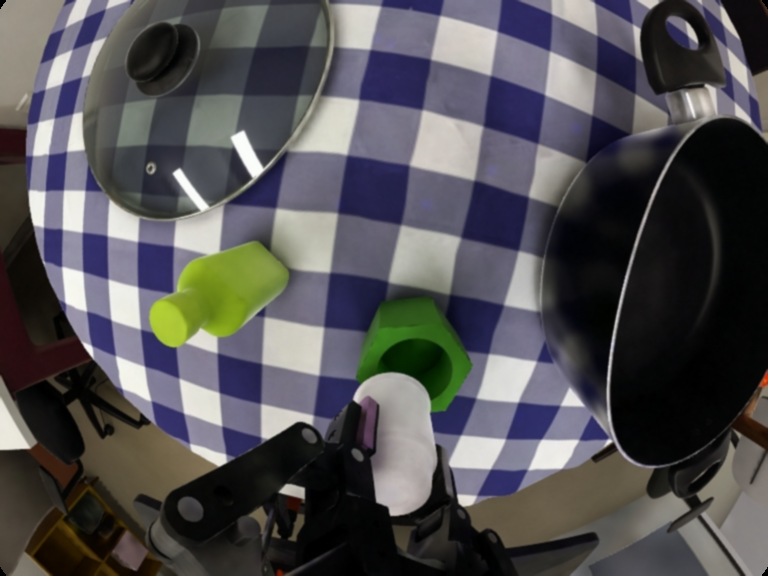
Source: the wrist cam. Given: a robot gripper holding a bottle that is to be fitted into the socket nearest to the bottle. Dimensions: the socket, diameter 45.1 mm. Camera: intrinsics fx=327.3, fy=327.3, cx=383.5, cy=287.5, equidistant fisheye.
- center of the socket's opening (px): [414, 373]
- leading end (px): [391, 406]
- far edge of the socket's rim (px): [416, 404]
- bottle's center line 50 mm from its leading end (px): [392, 463]
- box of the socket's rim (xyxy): [376, 338, 452, 404]
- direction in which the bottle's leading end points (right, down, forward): [0.01, -0.18, 0.98]
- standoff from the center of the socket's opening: 14.9 mm
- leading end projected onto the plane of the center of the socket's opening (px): [391, 393]
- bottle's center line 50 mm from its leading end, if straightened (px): [391, 469]
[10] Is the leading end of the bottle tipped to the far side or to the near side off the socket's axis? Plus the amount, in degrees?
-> far side, 4 degrees
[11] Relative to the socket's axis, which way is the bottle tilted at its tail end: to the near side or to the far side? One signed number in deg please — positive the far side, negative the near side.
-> -4
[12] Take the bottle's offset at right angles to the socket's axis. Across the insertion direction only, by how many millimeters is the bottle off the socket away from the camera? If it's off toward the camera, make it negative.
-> +12.7 mm
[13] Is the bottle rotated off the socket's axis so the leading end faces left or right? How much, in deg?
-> 0 degrees
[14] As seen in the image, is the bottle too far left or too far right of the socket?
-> Too far left
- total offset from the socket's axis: 19.5 mm
